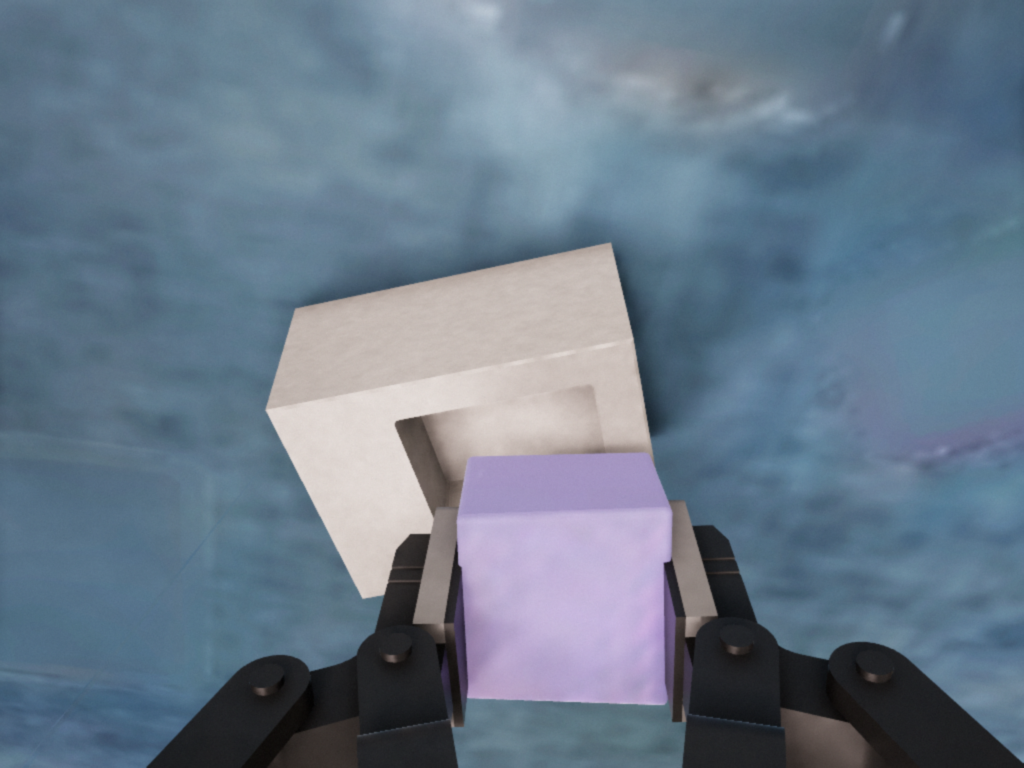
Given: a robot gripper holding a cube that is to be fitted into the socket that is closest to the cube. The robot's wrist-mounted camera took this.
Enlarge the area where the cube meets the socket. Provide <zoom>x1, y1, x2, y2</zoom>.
<zoom>330, 280, 790, 740</zoom>
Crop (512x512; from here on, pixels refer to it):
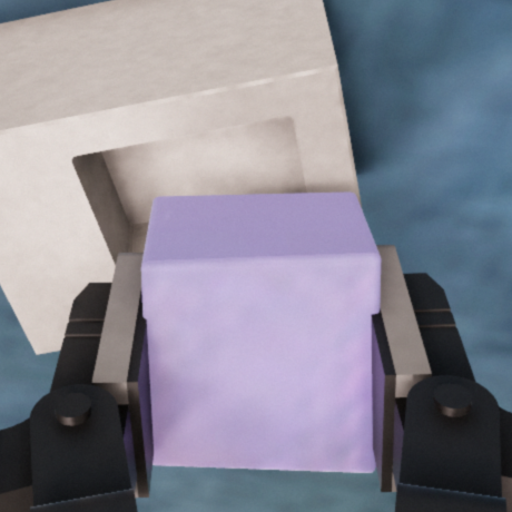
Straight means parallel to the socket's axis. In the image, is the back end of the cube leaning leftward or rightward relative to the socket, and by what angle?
Leftward, 2°
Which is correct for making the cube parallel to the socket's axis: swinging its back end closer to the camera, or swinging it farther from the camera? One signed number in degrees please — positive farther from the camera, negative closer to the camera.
27
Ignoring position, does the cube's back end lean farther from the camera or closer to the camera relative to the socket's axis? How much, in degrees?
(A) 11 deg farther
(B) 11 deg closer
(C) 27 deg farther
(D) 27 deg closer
D
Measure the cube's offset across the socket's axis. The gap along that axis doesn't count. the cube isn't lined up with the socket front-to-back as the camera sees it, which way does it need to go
forward, toward the camera
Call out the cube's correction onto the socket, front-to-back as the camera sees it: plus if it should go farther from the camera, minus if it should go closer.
-3 mm
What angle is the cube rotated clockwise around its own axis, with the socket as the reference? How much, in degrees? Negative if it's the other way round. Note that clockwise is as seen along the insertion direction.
10
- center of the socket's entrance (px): [203, 214]
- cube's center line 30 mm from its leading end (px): [258, 351]
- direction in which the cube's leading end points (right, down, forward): [0.04, -0.20, 0.98]
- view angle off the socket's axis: 44 deg
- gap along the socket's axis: 17 mm
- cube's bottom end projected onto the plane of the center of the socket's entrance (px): [250, 220]
